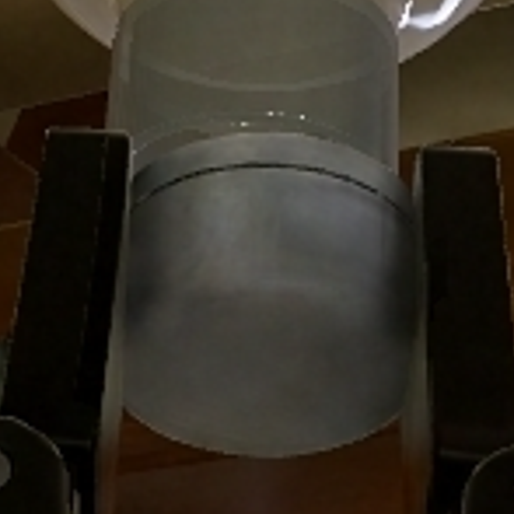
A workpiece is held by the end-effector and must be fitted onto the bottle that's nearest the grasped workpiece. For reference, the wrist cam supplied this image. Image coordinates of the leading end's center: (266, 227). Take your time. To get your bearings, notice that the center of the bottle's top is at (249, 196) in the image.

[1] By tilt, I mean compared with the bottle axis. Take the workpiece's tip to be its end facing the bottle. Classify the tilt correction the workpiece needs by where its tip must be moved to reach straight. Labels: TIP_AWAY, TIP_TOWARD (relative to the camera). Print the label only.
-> TIP_TOWARD
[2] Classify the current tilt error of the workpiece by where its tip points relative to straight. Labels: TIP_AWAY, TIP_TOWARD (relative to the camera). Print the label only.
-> TIP_AWAY
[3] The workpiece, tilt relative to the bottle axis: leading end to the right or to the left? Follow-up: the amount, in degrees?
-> left, 1 deg
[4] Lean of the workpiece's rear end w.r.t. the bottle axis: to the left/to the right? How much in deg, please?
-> right, 1 deg
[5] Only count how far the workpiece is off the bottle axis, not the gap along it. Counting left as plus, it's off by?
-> -1.6 mm
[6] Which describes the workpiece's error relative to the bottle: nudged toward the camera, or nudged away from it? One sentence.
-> It's nudged toward the camera.
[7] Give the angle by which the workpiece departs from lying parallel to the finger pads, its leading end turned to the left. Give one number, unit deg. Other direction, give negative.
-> 1
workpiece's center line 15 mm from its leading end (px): (264, 375)
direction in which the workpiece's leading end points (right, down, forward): [0.03, -0.73, 0.69]
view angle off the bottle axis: 58 deg
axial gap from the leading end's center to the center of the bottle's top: 4.7 mm
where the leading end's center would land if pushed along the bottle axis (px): (268, 180)
